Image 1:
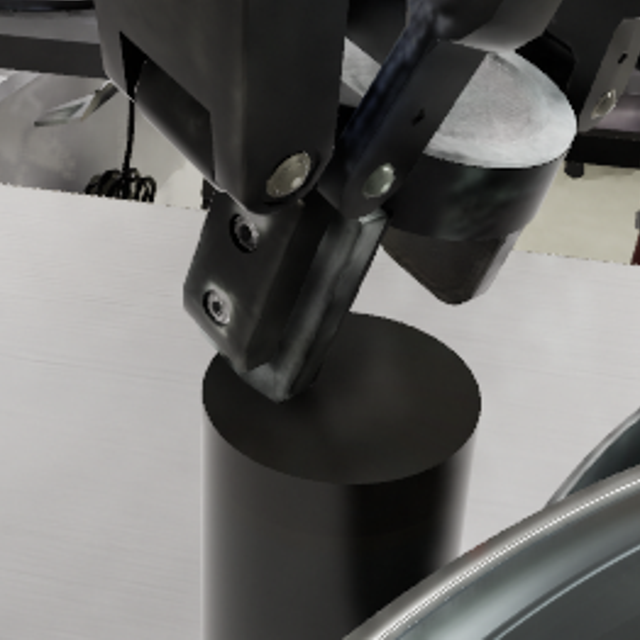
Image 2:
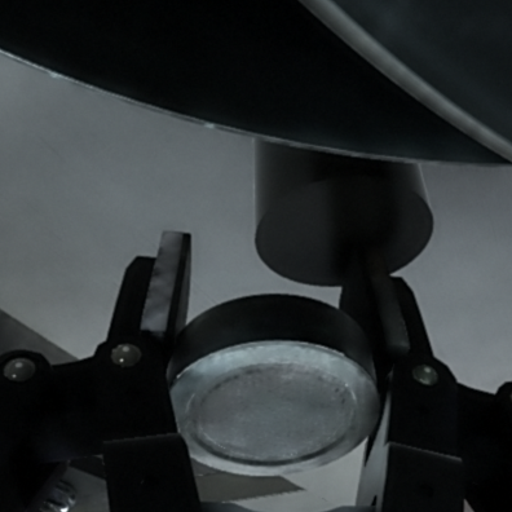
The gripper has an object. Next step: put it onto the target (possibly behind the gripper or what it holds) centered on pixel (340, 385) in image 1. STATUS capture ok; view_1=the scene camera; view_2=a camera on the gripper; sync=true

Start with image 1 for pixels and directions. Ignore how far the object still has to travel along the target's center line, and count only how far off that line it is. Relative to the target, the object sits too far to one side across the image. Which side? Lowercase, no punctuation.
right

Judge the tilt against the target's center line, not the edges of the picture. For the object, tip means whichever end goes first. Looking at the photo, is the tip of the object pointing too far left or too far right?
It's pointing too far left.

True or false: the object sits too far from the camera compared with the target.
True

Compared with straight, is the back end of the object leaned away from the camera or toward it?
Toward the camera
